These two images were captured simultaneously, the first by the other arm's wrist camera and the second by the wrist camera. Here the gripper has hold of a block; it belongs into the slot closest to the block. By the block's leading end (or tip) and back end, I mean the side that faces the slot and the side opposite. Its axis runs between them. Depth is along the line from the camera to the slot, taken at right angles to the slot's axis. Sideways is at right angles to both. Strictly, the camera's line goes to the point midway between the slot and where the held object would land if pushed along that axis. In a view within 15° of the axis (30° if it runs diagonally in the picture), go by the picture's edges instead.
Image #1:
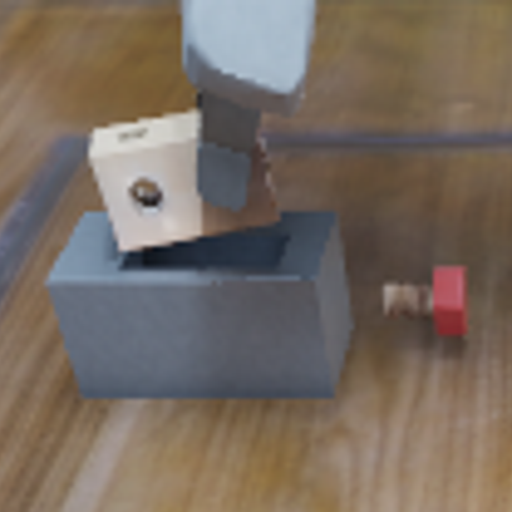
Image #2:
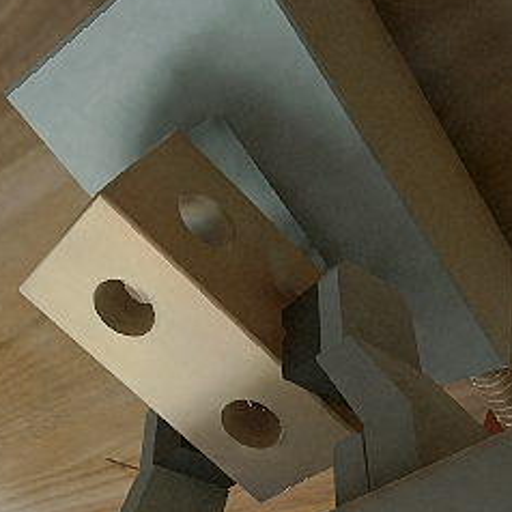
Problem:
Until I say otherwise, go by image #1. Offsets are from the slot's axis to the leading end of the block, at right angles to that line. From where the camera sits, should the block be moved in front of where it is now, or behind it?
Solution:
in front
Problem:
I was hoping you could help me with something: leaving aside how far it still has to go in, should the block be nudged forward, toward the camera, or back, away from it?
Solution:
forward
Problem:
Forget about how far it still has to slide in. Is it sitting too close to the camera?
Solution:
No
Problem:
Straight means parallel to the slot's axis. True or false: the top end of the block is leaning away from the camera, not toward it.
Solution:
True
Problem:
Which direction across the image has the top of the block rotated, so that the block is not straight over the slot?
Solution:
Left
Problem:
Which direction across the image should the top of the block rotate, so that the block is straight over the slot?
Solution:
Right
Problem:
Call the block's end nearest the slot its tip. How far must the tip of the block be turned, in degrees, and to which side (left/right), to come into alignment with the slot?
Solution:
4 degrees, left
